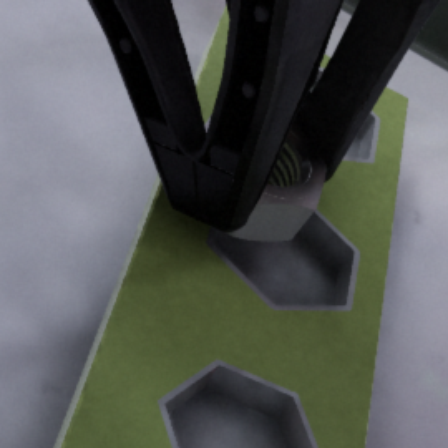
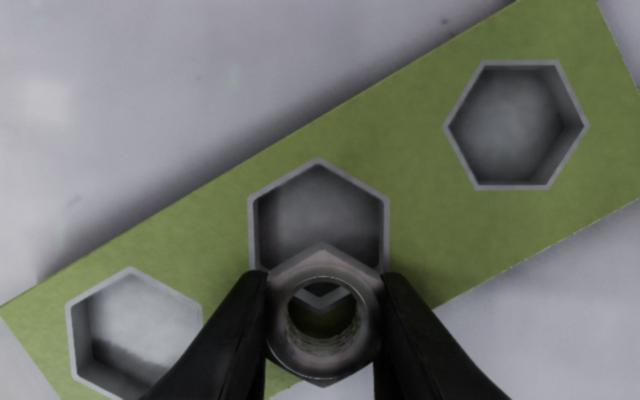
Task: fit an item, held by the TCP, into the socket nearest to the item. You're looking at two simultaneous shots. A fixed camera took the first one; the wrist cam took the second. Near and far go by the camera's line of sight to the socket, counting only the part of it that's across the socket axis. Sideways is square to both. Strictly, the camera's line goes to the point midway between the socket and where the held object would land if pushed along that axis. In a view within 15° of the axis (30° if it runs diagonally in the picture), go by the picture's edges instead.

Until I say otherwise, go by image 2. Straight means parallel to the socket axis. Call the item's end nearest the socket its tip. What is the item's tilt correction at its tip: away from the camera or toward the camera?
The tip needs 5° toward the camera.
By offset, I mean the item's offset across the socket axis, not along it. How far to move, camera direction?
13.4 mm toward the camera.
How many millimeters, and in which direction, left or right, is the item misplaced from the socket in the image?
0.7 mm, right
